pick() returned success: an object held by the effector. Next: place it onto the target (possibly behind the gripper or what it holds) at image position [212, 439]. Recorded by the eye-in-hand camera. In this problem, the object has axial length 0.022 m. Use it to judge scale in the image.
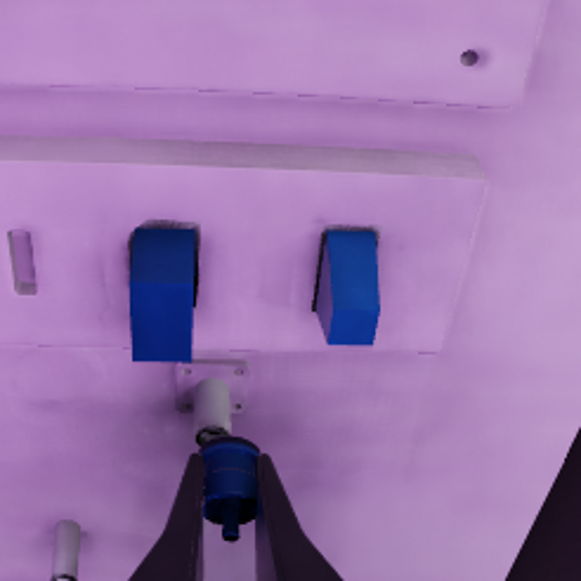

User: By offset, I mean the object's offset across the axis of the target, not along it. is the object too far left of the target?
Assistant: no
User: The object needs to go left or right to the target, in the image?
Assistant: Left
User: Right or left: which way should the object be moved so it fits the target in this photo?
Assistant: left
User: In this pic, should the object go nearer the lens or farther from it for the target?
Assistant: Farther
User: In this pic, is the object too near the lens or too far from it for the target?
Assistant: Too near
